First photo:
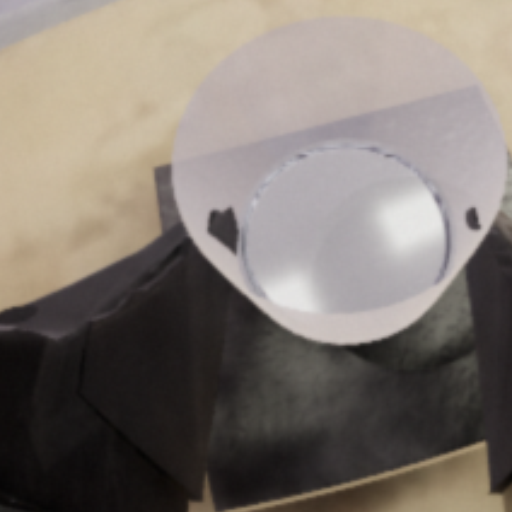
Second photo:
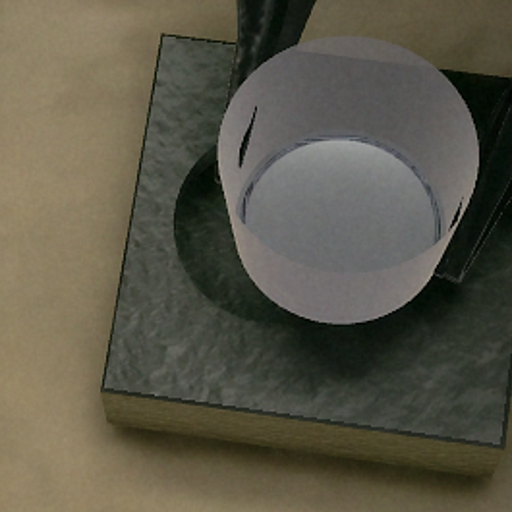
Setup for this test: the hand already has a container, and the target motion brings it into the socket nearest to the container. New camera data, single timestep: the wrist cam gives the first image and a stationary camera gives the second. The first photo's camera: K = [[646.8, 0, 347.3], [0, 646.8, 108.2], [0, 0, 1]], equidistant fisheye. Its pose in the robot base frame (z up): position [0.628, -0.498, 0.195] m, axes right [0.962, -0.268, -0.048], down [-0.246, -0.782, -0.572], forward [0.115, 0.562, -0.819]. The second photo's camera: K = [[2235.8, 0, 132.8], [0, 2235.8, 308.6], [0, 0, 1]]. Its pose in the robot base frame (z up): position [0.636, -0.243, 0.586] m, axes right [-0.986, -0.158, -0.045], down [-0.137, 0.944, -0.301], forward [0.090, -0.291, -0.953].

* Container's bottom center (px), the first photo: x=345, y=237
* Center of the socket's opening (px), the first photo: x=411, y=267
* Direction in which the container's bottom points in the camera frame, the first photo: [0.03, 0.53, 0.85]
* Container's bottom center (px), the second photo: x=339, y=227
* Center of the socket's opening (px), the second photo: x=279, y=223
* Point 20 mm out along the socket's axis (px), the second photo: x=281, y=196
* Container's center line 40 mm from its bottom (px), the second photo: x=346, y=162
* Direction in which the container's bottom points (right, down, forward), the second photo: [0.04, 0.35, 0.94]
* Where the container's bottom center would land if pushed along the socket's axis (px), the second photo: x=336, y=251
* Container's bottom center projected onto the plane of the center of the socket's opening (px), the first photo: x=349, y=265
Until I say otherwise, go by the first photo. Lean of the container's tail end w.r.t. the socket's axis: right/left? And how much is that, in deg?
Right, 1°
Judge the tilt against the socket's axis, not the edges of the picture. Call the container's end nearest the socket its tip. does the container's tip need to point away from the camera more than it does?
no
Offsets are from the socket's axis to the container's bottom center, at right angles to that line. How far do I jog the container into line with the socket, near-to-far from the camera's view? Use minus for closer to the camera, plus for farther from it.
-0.9 mm
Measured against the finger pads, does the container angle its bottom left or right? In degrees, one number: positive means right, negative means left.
-1
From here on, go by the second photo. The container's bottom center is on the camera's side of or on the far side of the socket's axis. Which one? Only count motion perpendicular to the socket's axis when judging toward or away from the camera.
Camera's side
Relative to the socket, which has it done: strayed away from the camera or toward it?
toward
